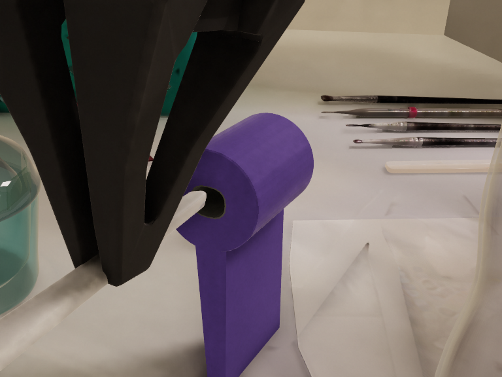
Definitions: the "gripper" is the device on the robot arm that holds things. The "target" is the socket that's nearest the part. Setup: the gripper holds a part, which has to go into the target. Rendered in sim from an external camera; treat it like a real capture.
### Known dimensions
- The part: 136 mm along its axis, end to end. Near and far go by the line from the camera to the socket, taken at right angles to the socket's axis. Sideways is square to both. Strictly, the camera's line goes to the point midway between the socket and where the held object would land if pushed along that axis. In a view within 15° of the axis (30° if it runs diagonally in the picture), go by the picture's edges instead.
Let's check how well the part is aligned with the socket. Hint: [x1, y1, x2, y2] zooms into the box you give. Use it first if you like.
[140, 130, 270, 260]
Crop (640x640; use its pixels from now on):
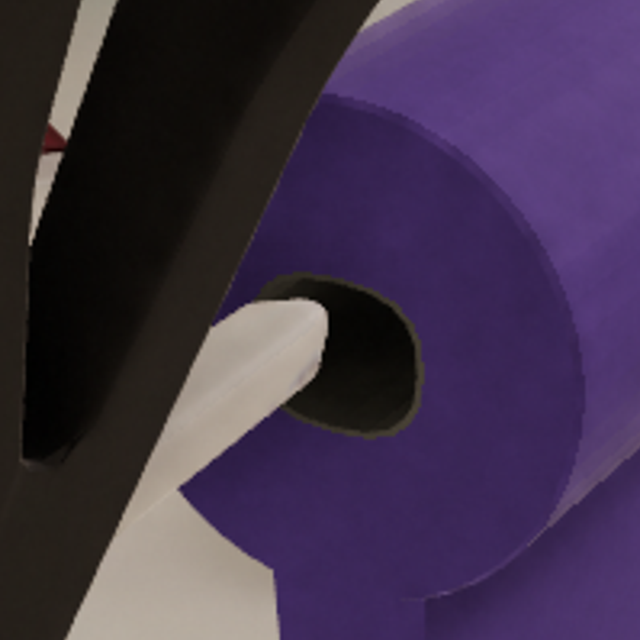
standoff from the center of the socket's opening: 9.7 mm
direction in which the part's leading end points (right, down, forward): [0.43, -0.35, 0.83]

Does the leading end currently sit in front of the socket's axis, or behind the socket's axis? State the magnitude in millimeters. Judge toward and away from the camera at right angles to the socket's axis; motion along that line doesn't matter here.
in front, 6.9 mm

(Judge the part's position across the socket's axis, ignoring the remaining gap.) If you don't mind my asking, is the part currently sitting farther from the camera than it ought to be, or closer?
closer
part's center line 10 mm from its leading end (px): (221,383)
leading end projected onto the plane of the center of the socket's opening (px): (387,265)
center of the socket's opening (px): (335,355)
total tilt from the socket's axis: 2 degrees
